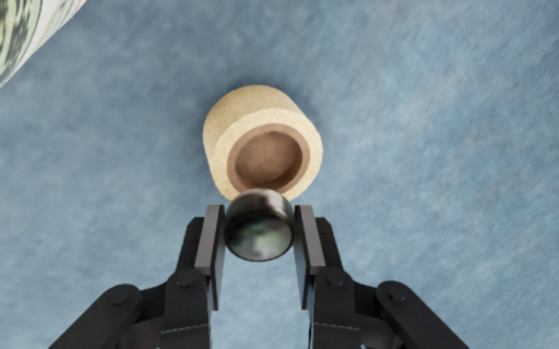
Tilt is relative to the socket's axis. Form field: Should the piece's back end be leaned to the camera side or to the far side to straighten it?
The back end should be leaned 4° to the far side.

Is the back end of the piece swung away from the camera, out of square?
No

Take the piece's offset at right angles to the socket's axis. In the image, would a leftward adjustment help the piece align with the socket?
No

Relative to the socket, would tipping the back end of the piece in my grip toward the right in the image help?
Yes

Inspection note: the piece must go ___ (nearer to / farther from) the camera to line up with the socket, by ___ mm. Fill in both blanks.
Nearer to, 13 mm
